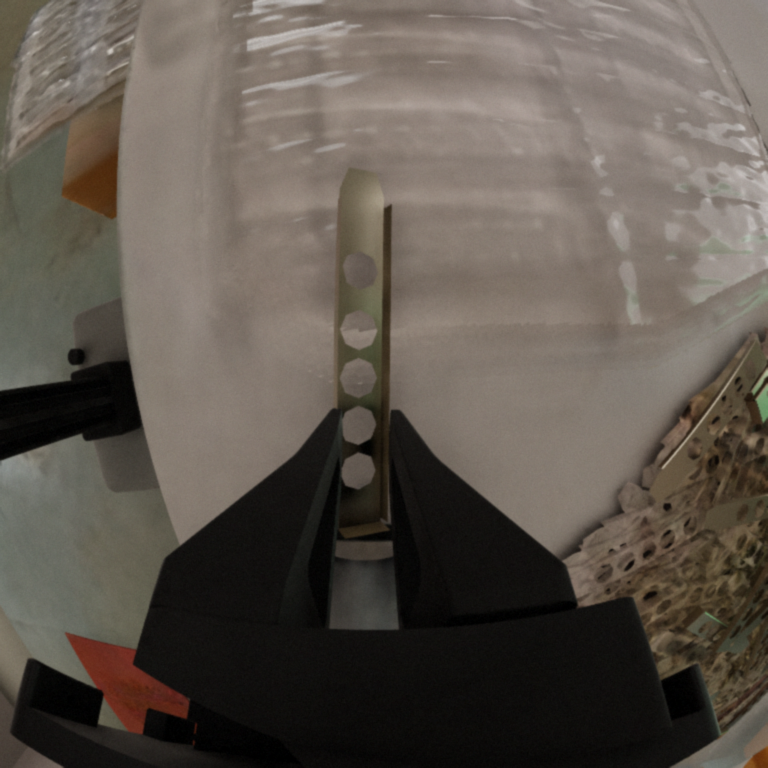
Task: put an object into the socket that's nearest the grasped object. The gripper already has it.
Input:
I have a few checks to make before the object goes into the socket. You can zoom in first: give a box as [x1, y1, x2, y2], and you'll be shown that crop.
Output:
[230, 350, 490, 610]
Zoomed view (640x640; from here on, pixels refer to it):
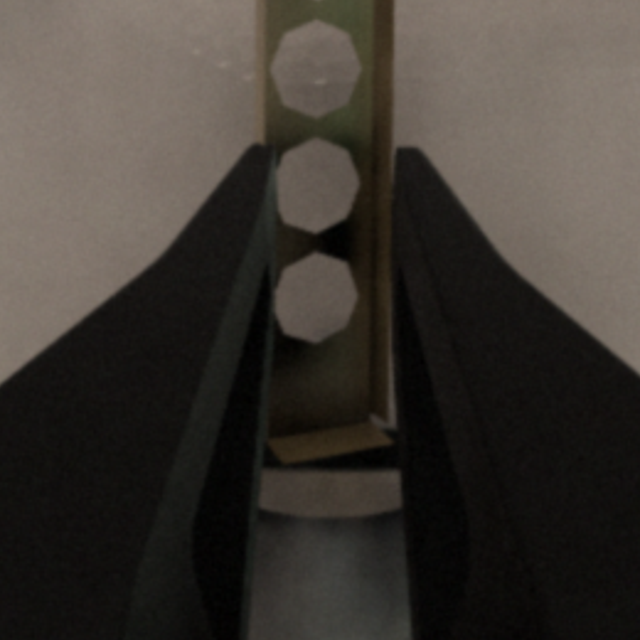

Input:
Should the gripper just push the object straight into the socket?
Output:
Not yet. Turn the object 24° clockwise, as seen from its rear end. Then slide it straight in.

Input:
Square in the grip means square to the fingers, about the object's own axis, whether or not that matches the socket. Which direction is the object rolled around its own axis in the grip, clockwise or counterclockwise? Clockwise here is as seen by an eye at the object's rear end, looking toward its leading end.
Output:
counterclockwise

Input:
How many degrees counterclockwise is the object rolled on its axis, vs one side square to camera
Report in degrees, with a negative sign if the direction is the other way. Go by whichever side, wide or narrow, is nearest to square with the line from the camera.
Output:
24
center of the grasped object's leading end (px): [328, 441]
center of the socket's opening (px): [329, 448]
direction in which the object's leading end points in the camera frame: [-0.02, 1.00, 0.09]

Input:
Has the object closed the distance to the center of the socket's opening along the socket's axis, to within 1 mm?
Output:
yes
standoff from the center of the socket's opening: 0.001 m
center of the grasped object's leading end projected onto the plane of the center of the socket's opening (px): [328, 446]
